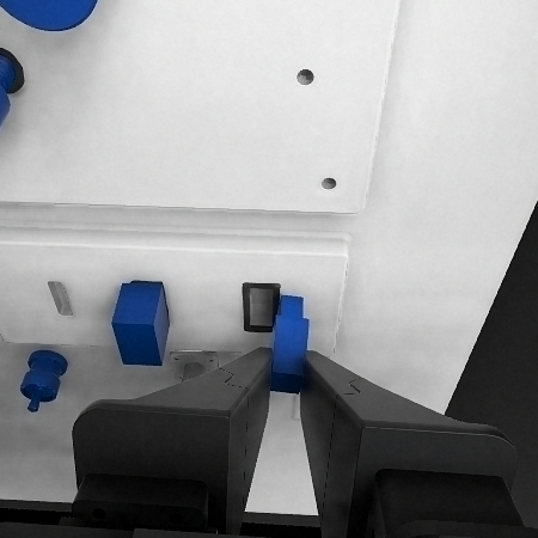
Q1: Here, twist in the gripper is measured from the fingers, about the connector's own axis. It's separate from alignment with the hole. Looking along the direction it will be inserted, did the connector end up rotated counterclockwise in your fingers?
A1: No

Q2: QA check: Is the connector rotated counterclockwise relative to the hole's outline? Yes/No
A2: No

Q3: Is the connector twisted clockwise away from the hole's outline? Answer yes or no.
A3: Yes

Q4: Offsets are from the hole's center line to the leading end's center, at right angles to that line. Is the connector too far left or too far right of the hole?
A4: right

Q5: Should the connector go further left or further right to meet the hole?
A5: left
